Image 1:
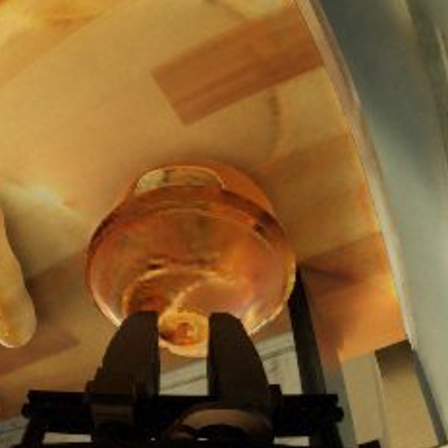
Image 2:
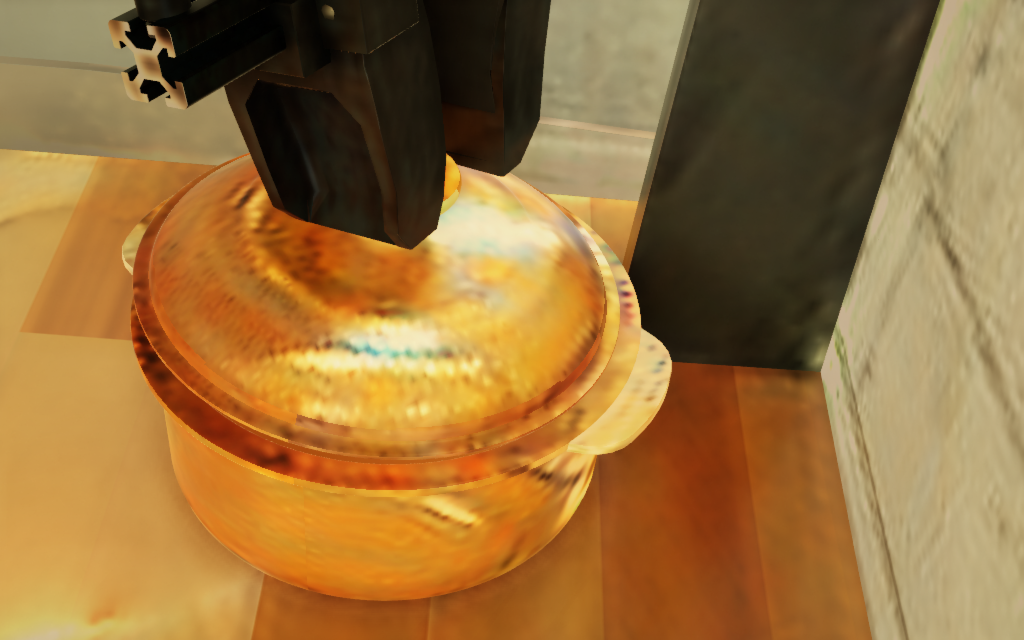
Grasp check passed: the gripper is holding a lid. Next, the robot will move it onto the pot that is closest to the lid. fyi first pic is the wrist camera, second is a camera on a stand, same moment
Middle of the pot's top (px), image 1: (189, 279)
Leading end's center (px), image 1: (186, 285)
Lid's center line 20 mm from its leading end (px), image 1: (185, 322)
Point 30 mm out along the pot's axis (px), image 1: (186, 331)
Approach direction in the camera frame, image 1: [0.04, -0.71, 0.70]
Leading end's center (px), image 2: (382, 280)
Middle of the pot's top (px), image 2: (389, 300)
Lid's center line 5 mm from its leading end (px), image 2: (385, 258)
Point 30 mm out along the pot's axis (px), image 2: (394, 159)
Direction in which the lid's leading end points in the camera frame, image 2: [-0.15, 0.74, 0.66]
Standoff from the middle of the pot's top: 4.9 mm
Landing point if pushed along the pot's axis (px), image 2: (382, 302)
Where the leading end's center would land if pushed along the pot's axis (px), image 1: (186, 278)
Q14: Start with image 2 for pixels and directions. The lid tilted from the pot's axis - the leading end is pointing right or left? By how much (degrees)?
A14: Left, 4°
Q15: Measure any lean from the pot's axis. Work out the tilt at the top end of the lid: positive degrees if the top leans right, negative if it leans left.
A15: +4°
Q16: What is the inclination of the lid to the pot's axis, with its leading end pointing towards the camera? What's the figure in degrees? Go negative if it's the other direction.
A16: -1
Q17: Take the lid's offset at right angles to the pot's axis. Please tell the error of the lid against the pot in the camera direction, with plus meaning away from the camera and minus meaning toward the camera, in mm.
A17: -0.7 mm
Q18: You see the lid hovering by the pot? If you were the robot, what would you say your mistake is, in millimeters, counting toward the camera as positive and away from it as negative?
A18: +0.7 mm
